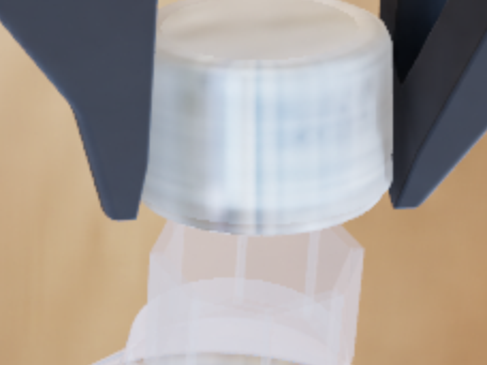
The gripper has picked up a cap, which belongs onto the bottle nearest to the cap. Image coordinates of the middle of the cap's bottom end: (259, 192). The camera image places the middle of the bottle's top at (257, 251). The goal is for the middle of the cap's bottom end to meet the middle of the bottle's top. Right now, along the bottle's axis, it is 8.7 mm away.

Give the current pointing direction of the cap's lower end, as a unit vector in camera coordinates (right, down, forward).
[0.01, 0.93, 0.37]
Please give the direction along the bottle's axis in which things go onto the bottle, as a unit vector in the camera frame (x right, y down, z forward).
[-0.05, 0.82, 0.57]
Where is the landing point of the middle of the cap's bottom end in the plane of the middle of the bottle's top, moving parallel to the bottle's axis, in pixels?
(254, 256)
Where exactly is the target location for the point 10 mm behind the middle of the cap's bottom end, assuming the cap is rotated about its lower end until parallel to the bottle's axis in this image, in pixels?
(265, 117)
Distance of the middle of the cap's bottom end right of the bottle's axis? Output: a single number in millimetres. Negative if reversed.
-0.3
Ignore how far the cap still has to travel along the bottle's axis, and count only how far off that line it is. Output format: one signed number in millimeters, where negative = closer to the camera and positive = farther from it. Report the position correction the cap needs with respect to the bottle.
1.0
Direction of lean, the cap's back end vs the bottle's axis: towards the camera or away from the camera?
away
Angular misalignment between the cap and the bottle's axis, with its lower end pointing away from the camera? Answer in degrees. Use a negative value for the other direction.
-13
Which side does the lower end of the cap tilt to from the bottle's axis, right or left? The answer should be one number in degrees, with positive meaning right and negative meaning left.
4
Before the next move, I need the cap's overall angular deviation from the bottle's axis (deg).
14
